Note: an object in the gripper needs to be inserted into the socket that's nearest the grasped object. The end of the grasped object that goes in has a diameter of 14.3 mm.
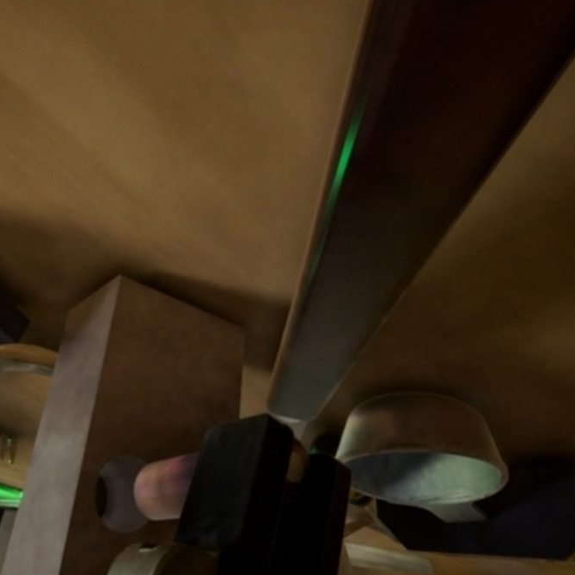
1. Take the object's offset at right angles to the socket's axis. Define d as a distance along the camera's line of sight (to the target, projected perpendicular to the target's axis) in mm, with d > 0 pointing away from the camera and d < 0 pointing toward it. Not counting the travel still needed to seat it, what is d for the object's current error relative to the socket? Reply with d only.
2.2
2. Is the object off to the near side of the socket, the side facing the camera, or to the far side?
far
